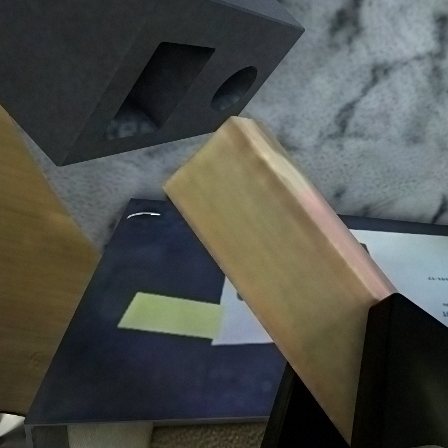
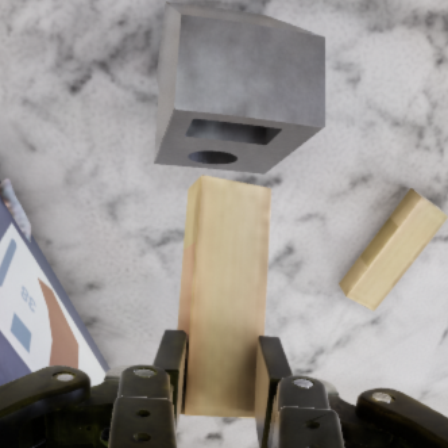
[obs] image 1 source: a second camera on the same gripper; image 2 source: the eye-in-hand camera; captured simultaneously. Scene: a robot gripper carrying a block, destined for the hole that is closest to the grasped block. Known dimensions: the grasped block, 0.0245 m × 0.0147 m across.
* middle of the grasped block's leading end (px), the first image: (213, 151)
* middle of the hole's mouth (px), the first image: (160, 93)
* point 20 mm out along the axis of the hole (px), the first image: (216, 152)
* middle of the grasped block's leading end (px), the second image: (229, 187)
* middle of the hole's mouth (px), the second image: (232, 132)
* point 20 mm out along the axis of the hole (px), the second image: (229, 189)
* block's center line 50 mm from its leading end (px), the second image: (219, 338)
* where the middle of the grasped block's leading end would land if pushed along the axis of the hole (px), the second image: (232, 131)
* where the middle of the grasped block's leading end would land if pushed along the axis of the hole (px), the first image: (158, 93)
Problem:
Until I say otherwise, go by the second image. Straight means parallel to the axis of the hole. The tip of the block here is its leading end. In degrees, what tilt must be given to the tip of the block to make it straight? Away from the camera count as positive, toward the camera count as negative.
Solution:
-7°
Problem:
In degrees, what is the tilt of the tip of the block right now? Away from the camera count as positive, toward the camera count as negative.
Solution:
+7°
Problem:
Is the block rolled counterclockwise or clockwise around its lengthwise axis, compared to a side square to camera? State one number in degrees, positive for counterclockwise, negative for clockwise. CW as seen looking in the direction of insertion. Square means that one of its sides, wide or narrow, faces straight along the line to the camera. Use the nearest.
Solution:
-20
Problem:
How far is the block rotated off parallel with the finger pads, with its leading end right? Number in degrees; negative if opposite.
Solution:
0
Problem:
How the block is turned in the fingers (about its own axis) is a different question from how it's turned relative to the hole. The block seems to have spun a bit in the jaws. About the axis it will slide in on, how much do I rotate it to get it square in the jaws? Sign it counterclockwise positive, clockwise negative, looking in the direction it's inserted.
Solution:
18°
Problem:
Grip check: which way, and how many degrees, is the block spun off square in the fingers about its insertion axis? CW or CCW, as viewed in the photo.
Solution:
CW 18°
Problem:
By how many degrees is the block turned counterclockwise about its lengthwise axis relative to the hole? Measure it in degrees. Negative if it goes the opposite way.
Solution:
-8
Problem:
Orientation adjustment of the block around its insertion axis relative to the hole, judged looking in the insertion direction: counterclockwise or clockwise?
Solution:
counterclockwise
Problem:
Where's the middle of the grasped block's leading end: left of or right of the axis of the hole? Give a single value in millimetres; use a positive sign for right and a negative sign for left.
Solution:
-0.1
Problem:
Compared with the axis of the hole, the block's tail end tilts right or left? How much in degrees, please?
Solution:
left, 1°
